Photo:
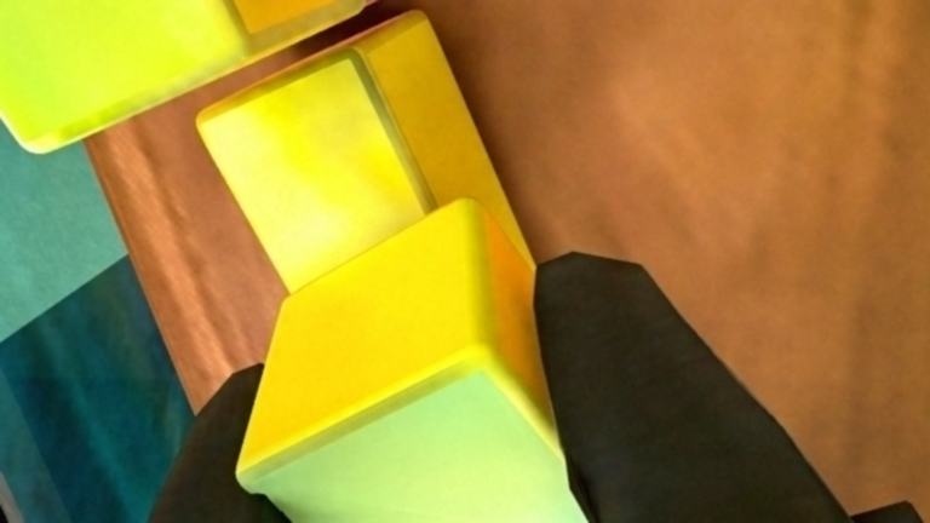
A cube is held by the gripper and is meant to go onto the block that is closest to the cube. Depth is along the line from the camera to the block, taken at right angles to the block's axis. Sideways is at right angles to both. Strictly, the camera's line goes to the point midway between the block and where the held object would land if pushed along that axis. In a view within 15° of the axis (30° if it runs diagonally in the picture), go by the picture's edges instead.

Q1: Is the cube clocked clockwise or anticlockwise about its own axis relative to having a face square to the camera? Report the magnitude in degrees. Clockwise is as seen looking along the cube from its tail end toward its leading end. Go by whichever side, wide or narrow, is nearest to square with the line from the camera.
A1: Anticlockwise, 33.4°
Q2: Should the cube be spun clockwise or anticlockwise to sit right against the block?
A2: clockwise
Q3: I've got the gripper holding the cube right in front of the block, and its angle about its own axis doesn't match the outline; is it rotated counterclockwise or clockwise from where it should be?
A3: It's rotated 7.3° counterclockwise from where it should be.
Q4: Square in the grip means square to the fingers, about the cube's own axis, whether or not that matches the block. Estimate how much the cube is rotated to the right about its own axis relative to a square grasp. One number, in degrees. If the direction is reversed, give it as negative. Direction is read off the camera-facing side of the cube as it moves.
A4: -8.2
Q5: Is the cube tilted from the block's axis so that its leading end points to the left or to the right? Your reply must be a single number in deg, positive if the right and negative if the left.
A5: -17.3
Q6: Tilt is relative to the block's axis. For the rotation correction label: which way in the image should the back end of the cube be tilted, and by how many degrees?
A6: Left, 17.3°
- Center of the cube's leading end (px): [437, 321]
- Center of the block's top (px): [368, 278]
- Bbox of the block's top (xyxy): [184, 39, 537, 454]
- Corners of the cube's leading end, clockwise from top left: [276, 296], [472, 182], [589, 345], [409, 431]
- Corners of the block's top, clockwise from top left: [184, 117], [354, 39], [537, 426], [378, 454]
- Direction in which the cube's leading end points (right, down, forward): [-0.03, -0.56, 0.83]
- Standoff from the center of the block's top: 8.2 mm
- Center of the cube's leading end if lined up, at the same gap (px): [345, 307]
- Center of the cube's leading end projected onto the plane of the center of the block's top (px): [454, 291]
